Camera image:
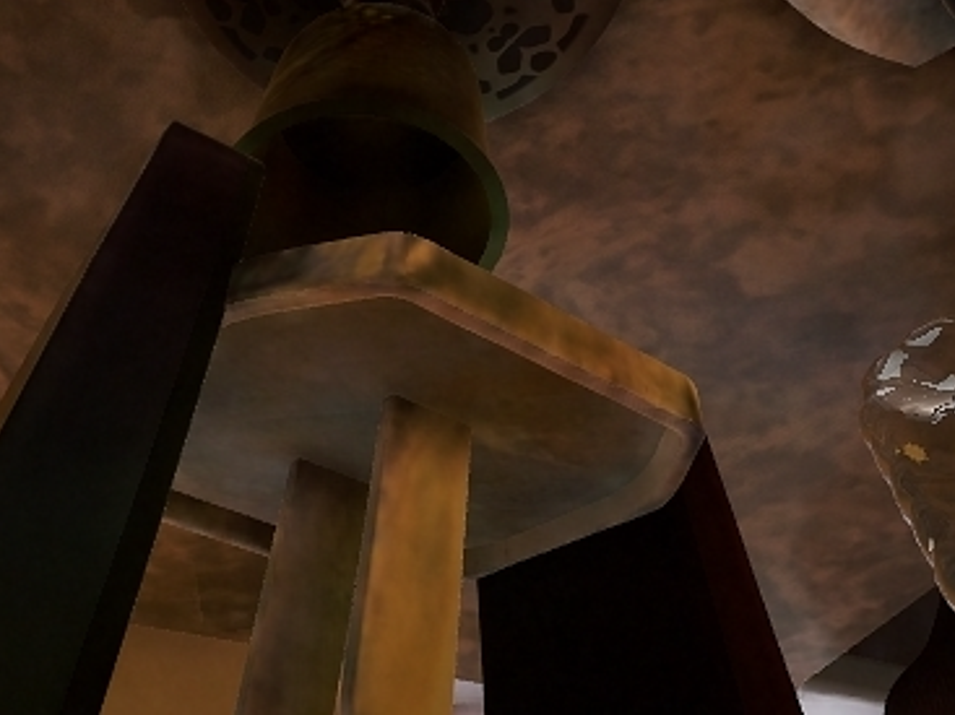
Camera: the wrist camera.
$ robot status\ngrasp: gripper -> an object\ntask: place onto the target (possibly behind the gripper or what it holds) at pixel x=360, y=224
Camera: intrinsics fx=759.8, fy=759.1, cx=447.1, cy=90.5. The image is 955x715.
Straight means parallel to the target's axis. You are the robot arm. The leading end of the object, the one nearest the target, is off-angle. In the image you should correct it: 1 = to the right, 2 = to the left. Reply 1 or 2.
2

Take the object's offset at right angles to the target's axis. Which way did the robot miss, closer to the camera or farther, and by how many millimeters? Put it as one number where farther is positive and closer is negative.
-2 mm

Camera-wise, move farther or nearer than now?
Farther

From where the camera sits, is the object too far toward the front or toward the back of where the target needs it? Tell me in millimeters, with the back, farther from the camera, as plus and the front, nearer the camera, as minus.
-2 mm

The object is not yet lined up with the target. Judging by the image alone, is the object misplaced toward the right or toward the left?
Toward the right

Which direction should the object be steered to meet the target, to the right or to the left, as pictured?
It should be steered to the left.

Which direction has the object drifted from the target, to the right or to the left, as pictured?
It has drifted to the right.

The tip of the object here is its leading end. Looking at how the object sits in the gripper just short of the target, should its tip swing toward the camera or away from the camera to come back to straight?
Its tip should swing 10° away from the camera.

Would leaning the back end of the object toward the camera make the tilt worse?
No

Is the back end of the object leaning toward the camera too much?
No
